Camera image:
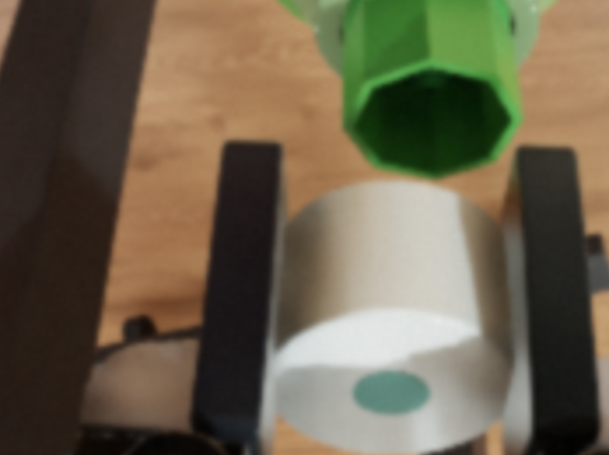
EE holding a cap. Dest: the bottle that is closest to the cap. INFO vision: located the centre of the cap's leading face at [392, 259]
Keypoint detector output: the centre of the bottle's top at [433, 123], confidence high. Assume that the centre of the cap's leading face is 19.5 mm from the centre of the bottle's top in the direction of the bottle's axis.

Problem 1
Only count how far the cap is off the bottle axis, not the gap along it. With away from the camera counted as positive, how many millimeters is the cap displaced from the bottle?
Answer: 3.9 mm

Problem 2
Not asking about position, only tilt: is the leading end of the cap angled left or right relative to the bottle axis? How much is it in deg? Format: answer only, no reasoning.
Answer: right, 1°

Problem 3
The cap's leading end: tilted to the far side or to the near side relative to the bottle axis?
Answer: far side

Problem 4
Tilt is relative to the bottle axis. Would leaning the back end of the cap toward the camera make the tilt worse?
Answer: Yes

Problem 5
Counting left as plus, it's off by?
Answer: 6.1 mm

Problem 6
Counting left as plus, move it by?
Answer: -6.1 mm

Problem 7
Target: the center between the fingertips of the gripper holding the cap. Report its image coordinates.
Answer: [396, 187]

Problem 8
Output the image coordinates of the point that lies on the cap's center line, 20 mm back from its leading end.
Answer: [391, 389]

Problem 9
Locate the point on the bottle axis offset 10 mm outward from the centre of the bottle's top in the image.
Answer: [436, 180]

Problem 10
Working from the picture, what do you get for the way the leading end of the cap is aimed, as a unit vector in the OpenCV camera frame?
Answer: [0.07, -0.72, 0.69]

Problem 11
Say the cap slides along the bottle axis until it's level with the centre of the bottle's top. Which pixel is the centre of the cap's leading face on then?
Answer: [389, 144]

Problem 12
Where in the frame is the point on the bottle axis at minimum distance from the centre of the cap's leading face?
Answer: [439, 239]
